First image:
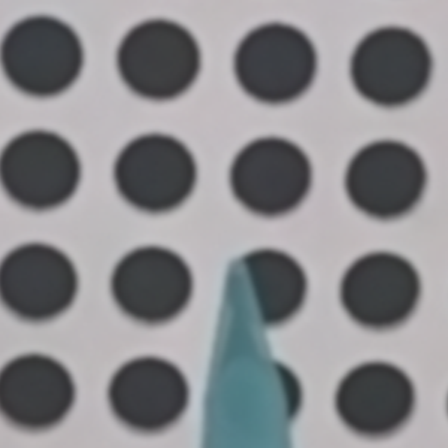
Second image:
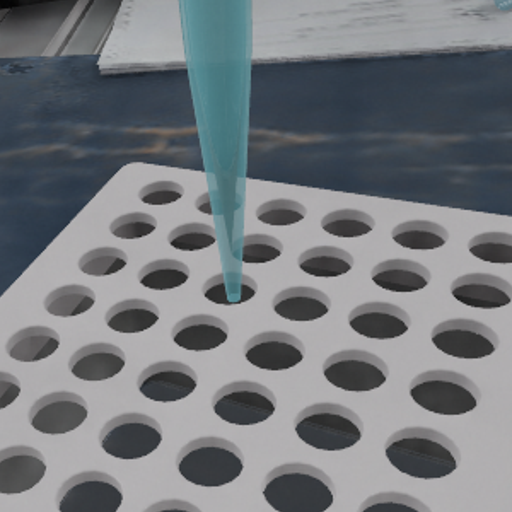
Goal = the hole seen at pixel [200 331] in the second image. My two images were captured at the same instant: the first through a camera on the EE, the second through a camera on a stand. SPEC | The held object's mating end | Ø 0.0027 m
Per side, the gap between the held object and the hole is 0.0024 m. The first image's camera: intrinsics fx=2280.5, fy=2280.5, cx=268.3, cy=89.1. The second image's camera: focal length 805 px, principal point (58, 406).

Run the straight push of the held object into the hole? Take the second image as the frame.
No. Swing the held object's rear end 2.6° right and 3.9° away from the camera, pivoting on its leading end. Shift the held object 4.4 mm left and 7.8 mm away from the camera. Then guide it straight in.
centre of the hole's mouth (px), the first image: (155, 175)
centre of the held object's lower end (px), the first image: (236, 265)
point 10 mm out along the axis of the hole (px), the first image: (155, 199)
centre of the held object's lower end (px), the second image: (233, 297)
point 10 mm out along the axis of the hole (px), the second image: (197, 272)
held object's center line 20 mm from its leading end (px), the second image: (225, 152)
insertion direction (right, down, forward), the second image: [0.15, 0.70, 0.70]
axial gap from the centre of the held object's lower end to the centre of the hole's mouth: 11.6 mm
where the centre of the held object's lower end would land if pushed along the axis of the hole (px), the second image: (234, 368)
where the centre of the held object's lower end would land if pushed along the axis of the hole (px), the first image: (231, 233)
